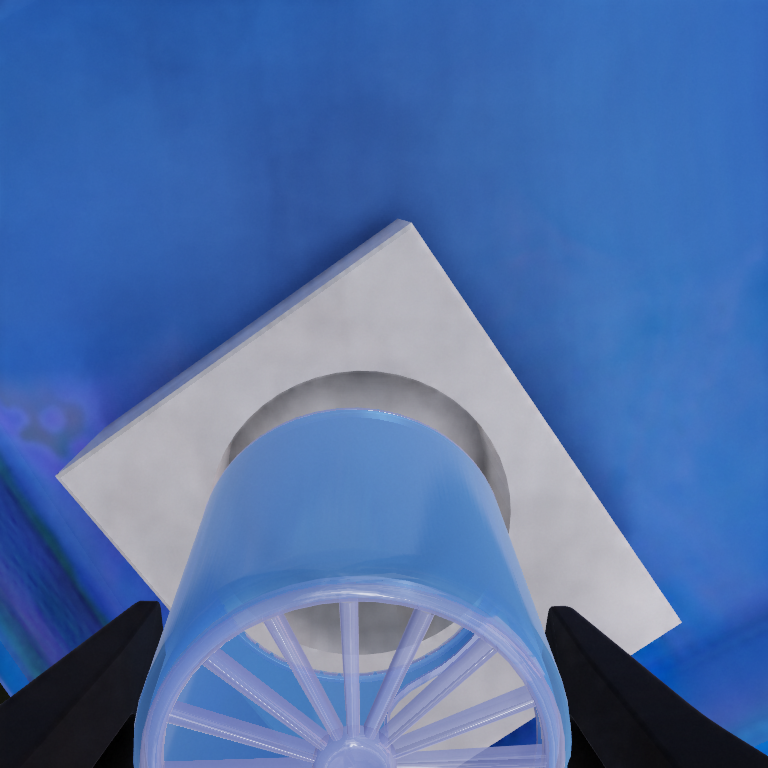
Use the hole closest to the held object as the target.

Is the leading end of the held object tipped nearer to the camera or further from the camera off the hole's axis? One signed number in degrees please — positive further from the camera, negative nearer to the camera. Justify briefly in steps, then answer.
Leading end at [352, 550]
50 mm back along its center line: [354, 744]
If it were straight, that would be at [360, 717]
The difference has a component of 27.9 px further from the camera
At about 7.02 px/mm, that's 27.9 / 7.02 = 4.0 mm
Its tail end leans asin(4.0 / 50) = 5° that way, so its leading end points nearer to the camera
So: -5

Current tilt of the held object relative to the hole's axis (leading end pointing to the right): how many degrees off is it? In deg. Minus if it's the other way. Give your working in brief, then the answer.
Leading end at [352, 550]
50 mm back along its center line: [354, 744]
If it were straight, that would be at [360, 717]
The difference has a component of 8.0 px to the left
At about 7.97 px/mm, that's 8.0 / 7.97 = 1.0 mm
Its tail end leans asin(1.0 / 50) = 1° that way, so its leading end points to the right
So: 1
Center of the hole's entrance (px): [361, 518]
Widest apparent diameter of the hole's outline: 302 px
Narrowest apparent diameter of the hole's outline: 282 px
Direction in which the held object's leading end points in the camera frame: [-0.04, -0.30, 0.95]
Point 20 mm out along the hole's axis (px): [364, 560]
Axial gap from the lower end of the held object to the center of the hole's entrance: 15.4 mm
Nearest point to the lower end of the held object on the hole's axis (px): [363, 549]
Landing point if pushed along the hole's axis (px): [351, 519]
